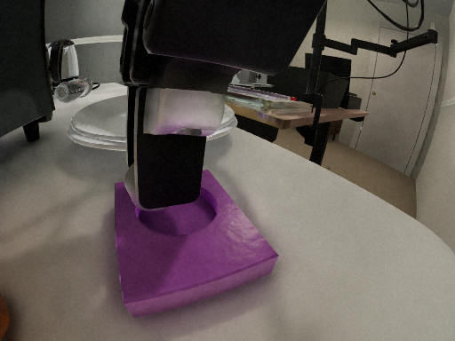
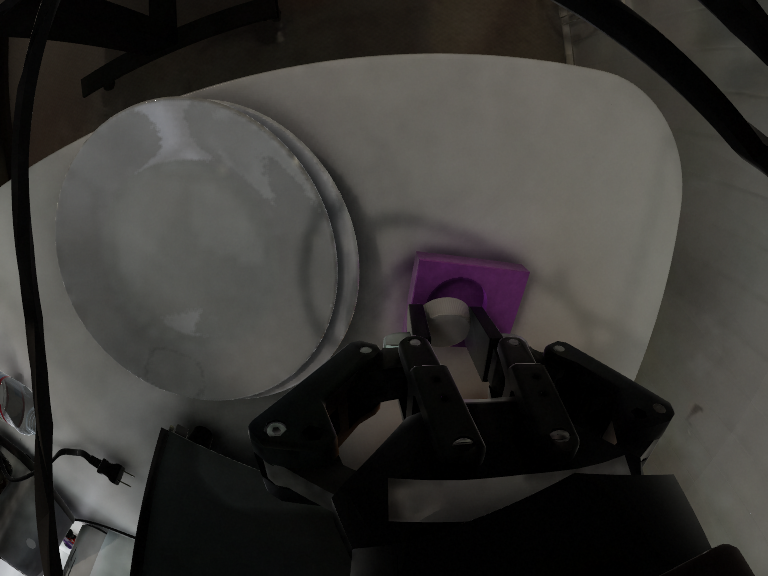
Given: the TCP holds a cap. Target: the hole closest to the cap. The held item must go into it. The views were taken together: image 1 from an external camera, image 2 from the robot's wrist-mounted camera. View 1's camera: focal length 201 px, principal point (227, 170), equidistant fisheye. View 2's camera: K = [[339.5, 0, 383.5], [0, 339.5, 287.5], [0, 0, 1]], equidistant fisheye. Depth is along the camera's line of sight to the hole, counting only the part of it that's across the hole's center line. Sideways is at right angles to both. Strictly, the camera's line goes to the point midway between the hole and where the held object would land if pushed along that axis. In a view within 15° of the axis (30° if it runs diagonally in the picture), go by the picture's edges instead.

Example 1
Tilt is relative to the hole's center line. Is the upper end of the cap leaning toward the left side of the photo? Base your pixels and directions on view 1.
Yes

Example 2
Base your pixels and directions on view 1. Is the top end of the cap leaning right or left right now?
Left

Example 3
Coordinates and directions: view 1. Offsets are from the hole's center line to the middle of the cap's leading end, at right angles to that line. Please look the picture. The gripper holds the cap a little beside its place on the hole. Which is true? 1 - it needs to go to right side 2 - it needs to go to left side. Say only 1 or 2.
1

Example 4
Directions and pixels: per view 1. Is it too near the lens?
No

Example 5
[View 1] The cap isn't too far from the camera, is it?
Yes, it is.

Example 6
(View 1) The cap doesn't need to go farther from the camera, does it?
No, it doesn't.

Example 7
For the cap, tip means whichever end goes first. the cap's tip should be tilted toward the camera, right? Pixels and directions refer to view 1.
yes

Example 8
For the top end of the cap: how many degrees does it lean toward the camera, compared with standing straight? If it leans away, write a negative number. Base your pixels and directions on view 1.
+5°
